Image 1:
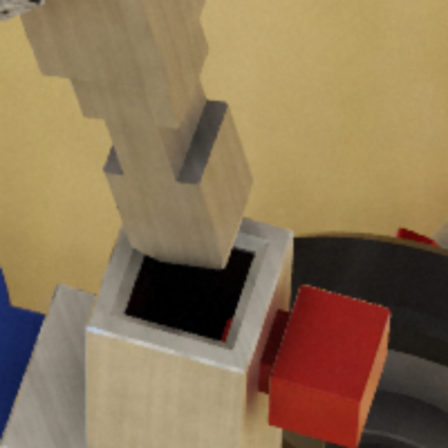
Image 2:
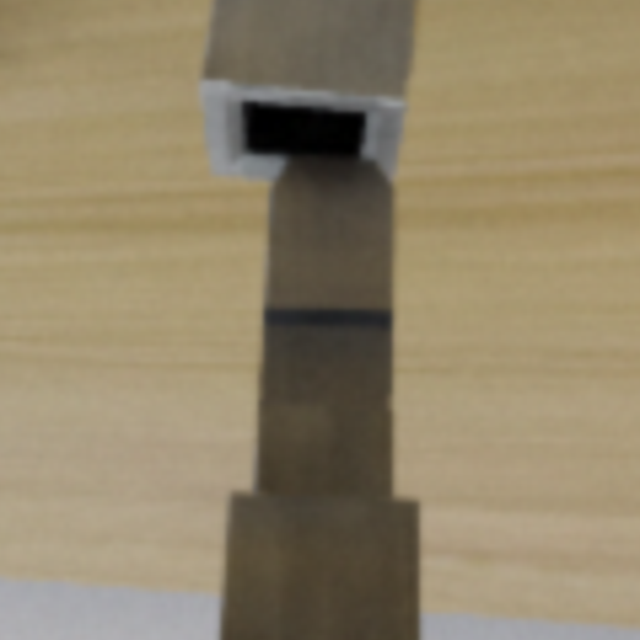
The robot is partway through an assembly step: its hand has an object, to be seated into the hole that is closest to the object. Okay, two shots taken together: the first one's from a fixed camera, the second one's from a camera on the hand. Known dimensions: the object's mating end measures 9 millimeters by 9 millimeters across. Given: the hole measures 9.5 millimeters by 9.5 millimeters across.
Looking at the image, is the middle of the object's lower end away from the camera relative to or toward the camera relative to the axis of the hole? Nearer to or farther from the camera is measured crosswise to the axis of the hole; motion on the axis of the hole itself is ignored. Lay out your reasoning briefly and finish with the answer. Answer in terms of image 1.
Image 1: leading end at (201, 238), hole at (189, 278)
Image 2: leading end at (331, 182), hole at (301, 142)
Let g be the gap along the axis, d the offset away from image 1's camera, and s the offset to the right in image 1
s ≈ 0.9 mm
In image 1 it looks 3.6 mm out along the axis: 0.45 g + 0.89 d = 3.6
In image 2 it looks 2.6 mm out along the axis: 0.89 g - 0.15 d + 0.43 s = 2.6
Solving: g = 2.9 mm, d = 2.6 mm
Answer: Away
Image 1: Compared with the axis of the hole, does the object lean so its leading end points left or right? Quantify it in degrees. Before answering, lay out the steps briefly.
Leading end at (201, 238)
30 mm back along its center line: (128, 31)
If it were straight, that would be at (206, 76)
The difference has a component of 79.9 px left
At about 11.86 px/mm, that's 79.9 / 11.86 = 6.7 mm
Its tail end leans asin(6.7 / 30) = 13° that way, so its leading end points right
Answer: Right, 13°
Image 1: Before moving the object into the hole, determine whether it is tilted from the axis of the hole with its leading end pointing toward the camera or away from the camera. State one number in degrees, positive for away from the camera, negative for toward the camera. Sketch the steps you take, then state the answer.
Leading end at (201, 238)
30 mm back along its center line: (128, 31)
If it were straight, that would be at (206, 76)
The difference has a component of 49.4 px away from the camera
At about 10.37 px/mm, that's 49.4 / 10.37 = 4.8 mm
Its tail end leans asin(4.8 / 30) = 9° that way, so its leading end points toward the camera
Answer: -9
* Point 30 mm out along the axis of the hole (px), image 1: (194, 119)
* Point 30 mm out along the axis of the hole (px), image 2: (246, 519)
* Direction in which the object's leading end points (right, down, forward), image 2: [0.07, -0.89, 0.45]
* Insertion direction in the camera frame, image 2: [0.15, -0.97, 0.19]
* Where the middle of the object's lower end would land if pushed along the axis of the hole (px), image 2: (335, 147)
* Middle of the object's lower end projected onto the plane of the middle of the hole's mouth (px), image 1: (201, 253)
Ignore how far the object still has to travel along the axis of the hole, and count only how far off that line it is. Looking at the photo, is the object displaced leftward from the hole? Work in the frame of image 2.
No
